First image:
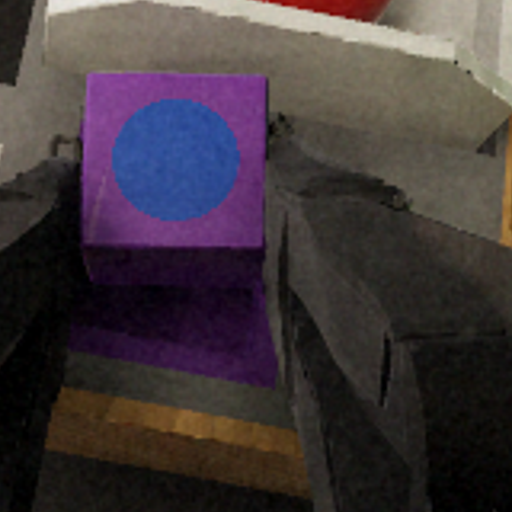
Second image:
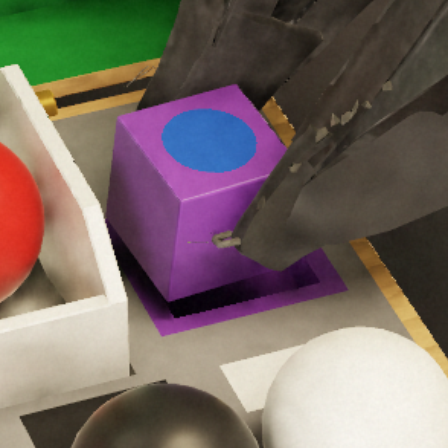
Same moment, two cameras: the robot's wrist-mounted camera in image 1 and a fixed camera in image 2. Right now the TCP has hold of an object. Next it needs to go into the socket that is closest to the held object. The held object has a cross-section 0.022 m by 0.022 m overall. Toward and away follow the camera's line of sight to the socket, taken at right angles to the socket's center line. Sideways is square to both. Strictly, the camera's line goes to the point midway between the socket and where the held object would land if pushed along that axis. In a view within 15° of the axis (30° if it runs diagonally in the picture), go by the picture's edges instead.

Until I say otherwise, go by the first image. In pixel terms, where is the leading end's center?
[176, 205]
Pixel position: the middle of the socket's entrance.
[174, 250]
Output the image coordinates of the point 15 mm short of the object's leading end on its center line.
[175, 175]
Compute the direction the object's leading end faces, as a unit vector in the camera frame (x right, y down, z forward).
[0.02, 0.33, 0.94]
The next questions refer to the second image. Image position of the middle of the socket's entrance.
[220, 255]
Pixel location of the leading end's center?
[195, 242]
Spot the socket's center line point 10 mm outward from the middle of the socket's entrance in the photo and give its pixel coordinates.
[220, 206]
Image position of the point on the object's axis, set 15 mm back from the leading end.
[204, 173]
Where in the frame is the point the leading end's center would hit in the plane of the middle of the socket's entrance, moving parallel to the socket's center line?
[195, 266]
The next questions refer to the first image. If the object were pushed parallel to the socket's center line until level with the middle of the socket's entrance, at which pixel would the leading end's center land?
[172, 215]
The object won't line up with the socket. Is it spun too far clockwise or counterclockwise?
It's spun 9.0° too far counterclockwise.
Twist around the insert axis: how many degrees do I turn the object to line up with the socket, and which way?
9.0°, clockwise
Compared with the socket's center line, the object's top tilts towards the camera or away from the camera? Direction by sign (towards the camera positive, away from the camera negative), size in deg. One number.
5.8
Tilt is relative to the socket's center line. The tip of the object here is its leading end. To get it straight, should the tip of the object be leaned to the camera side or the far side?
Lean it 5.8° to the camera side.
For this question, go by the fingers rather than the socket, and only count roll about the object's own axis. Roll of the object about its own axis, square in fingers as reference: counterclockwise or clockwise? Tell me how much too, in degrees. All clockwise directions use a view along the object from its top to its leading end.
1.5 degrees clockwise
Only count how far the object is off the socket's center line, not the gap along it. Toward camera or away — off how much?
4.4 mm away from the camera.
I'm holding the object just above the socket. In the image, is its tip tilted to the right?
Yes
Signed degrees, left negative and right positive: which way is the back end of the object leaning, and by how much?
-5.7°
